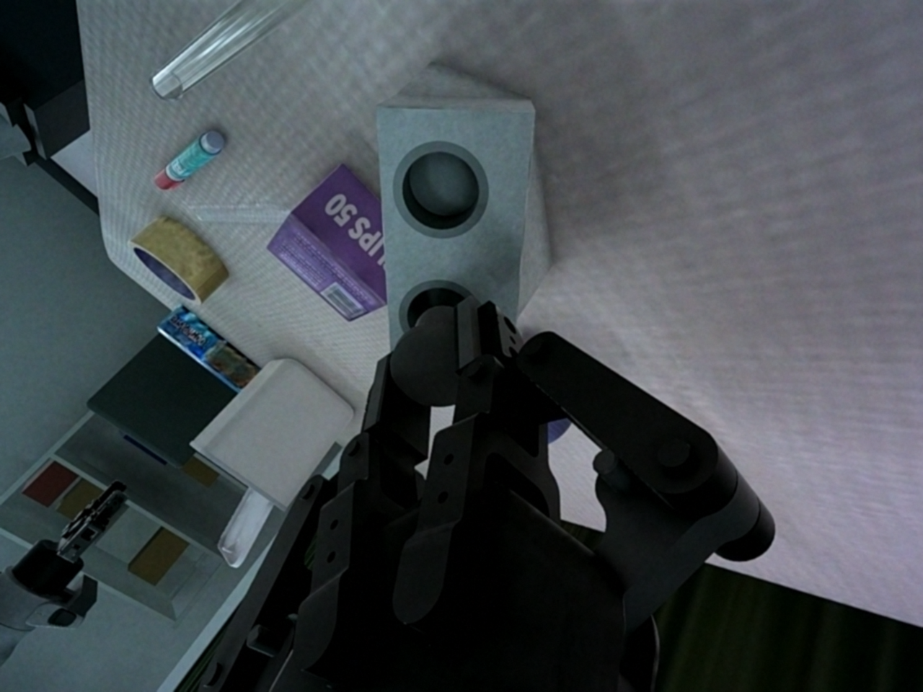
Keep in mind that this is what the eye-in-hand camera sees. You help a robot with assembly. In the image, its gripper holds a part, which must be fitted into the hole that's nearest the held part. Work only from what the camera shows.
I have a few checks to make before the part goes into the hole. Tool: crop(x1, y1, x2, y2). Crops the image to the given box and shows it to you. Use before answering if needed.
crop(390, 250, 530, 390)
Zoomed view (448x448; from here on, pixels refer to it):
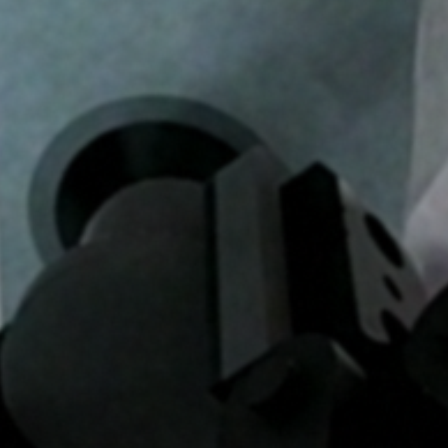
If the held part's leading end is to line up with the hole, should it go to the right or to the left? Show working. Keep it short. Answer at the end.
Leading end at (174, 256), hole at (161, 219)
Gap along the axis ≈ 8.1 mm
Pushed straight in, it lands at (180, 223)
Its miss has a component of 20.1 px to the right
Scale that way ≈ 8.35 px/mm
Offset = 20.1 / 8.35 = 2.4 mm
Answer: Left
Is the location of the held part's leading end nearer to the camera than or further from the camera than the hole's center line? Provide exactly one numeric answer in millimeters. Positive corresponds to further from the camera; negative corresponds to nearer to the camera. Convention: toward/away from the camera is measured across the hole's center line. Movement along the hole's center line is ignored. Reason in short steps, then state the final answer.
Leading end at (174, 256), hole at (161, 219)
Gap along the axis ≈ 8.1 mm
Pushed straight in, it lands at (180, 223)
Its miss has a component of 0.6 px further from the camera
Scale that way ≈ 7.32 px/mm
Offset = 0.6 / 7.32 = 0.1 mm
Answer: 0.1
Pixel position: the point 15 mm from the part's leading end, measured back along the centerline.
(160, 323)
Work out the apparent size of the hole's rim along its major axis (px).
216
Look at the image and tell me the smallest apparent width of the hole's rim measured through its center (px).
188
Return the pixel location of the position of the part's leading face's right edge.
(264, 275)
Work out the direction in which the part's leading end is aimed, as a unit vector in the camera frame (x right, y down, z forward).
[0.07, -0.51, 0.86]
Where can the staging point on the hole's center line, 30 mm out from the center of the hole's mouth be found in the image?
(131, 354)
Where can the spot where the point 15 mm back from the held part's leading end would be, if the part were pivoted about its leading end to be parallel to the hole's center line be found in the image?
(160, 324)
